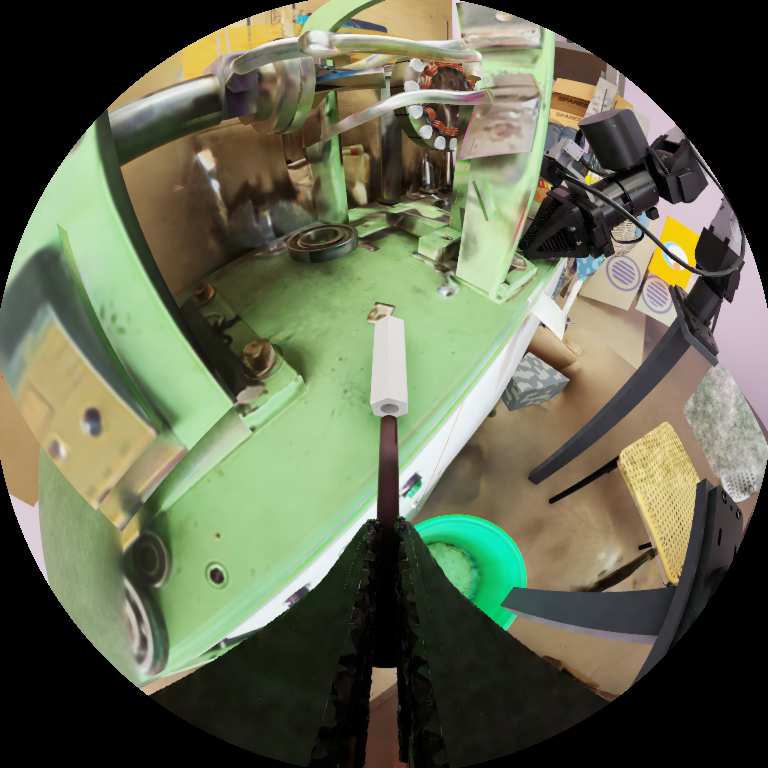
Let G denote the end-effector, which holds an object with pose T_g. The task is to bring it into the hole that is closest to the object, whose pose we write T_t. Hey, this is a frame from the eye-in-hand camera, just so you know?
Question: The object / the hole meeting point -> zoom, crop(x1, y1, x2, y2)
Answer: crop(330, 370, 460, 500)
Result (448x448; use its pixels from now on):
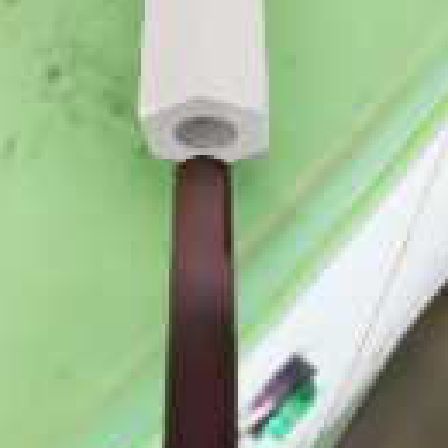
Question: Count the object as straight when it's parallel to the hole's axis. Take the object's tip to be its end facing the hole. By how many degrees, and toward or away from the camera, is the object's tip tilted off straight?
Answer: 14 degrees, away from the camera.
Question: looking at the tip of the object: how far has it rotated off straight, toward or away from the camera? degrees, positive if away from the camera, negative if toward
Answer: +14°
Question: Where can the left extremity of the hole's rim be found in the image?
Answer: (172, 133)
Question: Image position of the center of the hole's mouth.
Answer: (205, 133)
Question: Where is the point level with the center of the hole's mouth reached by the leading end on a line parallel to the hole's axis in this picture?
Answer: (203, 125)
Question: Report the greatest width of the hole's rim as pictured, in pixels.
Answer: 65 px
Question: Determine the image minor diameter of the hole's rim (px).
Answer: 34 px
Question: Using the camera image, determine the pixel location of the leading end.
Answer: (203, 175)
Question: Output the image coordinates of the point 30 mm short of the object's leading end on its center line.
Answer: (201, 385)
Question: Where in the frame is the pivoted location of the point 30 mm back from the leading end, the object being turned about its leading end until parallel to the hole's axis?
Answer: (200, 409)
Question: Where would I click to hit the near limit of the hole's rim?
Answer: (205, 116)
